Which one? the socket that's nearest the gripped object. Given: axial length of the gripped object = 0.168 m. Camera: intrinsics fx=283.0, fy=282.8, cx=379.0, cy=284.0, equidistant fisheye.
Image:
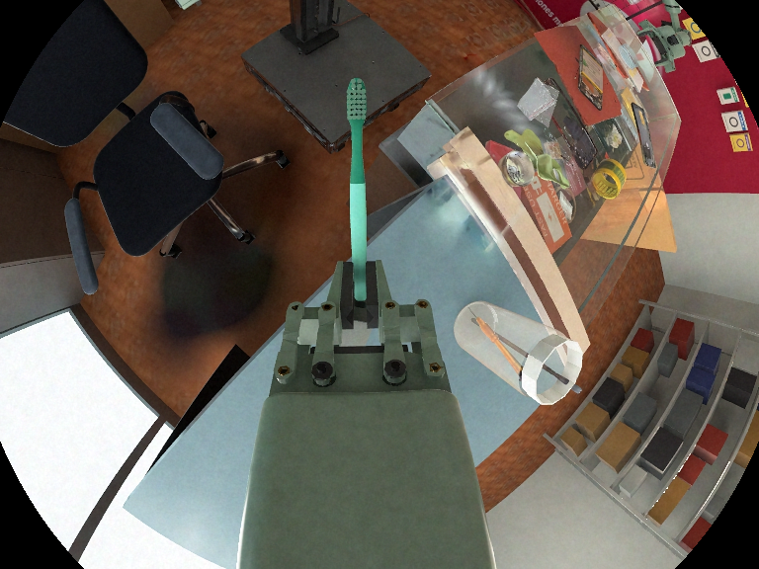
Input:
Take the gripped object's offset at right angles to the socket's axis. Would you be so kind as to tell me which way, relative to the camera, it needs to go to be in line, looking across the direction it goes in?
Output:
Toward the camera

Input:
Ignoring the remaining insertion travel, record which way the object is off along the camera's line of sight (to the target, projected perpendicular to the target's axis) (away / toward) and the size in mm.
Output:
Away, 4.5 mm

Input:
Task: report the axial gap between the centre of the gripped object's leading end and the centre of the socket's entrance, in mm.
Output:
1.0 mm

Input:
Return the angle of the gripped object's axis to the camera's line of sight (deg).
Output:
51°

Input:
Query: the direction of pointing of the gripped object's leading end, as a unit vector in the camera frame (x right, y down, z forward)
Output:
[-0.01, 0.81, 0.59]

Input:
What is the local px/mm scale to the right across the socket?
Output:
1.2

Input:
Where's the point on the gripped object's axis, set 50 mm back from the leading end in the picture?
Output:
(359, 247)

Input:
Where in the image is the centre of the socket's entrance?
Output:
(358, 303)

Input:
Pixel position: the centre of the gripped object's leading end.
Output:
(360, 300)

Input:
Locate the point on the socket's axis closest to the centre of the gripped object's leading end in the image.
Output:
(358, 302)

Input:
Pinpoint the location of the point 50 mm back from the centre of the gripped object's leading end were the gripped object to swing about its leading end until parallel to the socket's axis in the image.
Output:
(379, 249)

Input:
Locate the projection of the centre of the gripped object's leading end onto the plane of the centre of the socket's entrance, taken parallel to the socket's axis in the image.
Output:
(360, 301)

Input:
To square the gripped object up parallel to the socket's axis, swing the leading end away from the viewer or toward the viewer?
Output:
Toward

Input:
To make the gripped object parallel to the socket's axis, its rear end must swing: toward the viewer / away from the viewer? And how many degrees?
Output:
Away, 5°

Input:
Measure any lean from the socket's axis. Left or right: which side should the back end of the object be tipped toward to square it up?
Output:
Right

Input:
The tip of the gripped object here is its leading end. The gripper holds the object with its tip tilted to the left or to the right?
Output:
The tip is tilted to the right.
